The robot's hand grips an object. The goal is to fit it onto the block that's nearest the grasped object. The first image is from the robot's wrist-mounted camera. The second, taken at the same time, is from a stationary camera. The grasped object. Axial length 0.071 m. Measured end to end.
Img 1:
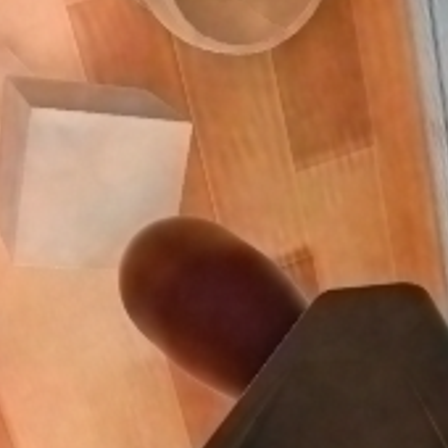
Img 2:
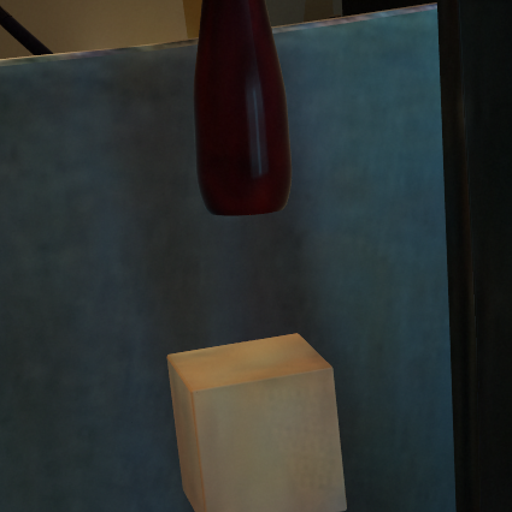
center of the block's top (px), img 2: (247, 360)
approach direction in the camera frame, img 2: [0.10, 0.97, 0.24]
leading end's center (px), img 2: (246, 210)
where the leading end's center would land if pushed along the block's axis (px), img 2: (262, 360)
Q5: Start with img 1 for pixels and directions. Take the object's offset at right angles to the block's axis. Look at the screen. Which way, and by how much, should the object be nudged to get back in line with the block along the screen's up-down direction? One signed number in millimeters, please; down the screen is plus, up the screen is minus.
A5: -2.3 mm
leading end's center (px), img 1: (168, 268)
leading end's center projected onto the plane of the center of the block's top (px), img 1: (117, 206)
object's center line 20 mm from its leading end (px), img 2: (239, 108)
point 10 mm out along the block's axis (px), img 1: (117, 211)
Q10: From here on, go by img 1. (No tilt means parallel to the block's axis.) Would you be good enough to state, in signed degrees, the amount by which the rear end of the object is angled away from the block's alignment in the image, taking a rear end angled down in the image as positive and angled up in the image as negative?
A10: -3°
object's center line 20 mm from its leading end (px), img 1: (222, 312)
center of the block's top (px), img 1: (103, 194)
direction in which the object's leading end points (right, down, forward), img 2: [0.06, 0.99, 0.16]
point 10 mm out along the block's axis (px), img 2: (241, 312)
